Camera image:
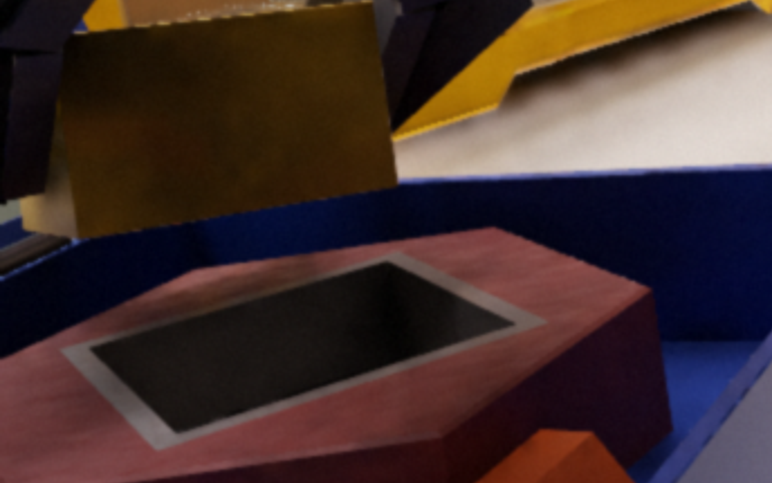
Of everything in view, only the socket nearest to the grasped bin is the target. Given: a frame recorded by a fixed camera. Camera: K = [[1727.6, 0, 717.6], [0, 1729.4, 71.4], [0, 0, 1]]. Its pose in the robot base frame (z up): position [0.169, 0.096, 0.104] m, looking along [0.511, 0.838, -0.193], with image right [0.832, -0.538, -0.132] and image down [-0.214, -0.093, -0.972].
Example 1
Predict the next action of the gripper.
Tilt the grasped bin's top 3° left and 10° closer to the camera, pivoting on its leading end. Shift the grasped bin 9.2 mm right and 21.1 mm closer to the camera. Then push it straight in.
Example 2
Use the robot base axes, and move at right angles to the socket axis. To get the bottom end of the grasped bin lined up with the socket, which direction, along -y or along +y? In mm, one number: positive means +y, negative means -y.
-22.8
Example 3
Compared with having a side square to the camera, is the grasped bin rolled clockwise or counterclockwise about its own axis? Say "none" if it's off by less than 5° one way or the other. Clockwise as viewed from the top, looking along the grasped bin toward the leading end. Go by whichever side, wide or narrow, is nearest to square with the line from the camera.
counterclockwise
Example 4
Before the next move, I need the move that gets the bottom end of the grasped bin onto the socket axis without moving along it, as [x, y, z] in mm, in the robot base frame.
[3.4, -22.8, 0.0]
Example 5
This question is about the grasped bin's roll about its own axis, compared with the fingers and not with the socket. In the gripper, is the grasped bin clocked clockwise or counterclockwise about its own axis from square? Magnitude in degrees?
0°
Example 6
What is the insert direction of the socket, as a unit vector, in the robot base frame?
[0.00, 0.00, -1.00]
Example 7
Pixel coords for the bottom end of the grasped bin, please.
(205, 209)
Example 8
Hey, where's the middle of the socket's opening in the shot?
(295, 336)
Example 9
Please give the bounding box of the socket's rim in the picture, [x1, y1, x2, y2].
[87, 260, 516, 434]
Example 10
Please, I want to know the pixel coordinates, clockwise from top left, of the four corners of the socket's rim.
(87, 347), (387, 260), (516, 324), (176, 434)
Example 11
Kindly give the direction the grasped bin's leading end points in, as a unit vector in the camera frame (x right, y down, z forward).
[0.13, 0.99, 0.02]
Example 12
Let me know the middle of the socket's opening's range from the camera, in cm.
26.2 cm
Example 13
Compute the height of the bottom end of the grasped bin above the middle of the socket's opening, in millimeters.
16.4 mm
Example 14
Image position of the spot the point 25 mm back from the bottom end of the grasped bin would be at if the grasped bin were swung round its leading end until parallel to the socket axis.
(174, 50)
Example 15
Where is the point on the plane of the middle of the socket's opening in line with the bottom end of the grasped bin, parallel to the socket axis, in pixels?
(225, 310)
